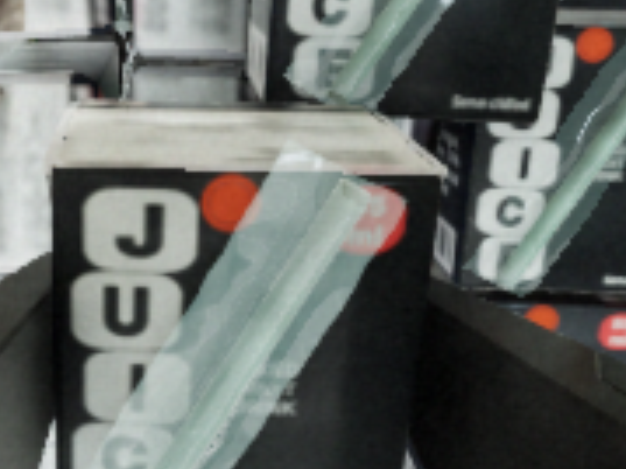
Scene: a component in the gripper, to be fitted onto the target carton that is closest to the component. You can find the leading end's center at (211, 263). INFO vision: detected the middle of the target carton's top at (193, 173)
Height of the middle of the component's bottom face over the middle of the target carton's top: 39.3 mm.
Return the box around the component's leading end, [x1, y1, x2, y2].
[78, 95, 362, 412]

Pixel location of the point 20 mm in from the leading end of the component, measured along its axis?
(224, 331)

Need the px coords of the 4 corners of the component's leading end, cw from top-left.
(78, 95), (362, 101), (330, 412), (79, 406)

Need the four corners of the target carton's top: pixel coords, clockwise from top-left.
(129, 64), (269, 70), (253, 276), (122, 268)

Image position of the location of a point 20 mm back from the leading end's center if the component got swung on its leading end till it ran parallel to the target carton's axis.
(219, 327)

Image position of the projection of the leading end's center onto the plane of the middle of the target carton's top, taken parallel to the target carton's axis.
(202, 184)

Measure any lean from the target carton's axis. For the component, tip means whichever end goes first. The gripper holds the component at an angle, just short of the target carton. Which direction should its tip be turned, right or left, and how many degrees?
Right, 2 degrees

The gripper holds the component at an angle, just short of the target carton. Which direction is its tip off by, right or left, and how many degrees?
Left, 2 degrees

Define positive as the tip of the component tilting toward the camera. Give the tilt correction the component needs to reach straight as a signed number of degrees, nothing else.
-2

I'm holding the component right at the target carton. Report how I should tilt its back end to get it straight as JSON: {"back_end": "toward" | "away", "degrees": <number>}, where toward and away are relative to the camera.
{"back_end": "toward", "degrees": 2}

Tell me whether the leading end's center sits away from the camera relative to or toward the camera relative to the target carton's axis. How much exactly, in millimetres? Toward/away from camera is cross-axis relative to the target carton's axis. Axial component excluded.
3 mm away

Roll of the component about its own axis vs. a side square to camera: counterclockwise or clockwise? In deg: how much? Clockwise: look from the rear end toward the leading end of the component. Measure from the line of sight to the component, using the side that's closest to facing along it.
12 deg clockwise

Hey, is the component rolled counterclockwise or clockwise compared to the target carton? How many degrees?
1 deg counterclockwise

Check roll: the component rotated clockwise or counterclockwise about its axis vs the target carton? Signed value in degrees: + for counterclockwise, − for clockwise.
1

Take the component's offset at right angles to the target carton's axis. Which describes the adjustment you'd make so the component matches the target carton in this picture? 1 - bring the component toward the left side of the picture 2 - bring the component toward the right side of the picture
1

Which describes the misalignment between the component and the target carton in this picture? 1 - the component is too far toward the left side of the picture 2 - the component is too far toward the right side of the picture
2
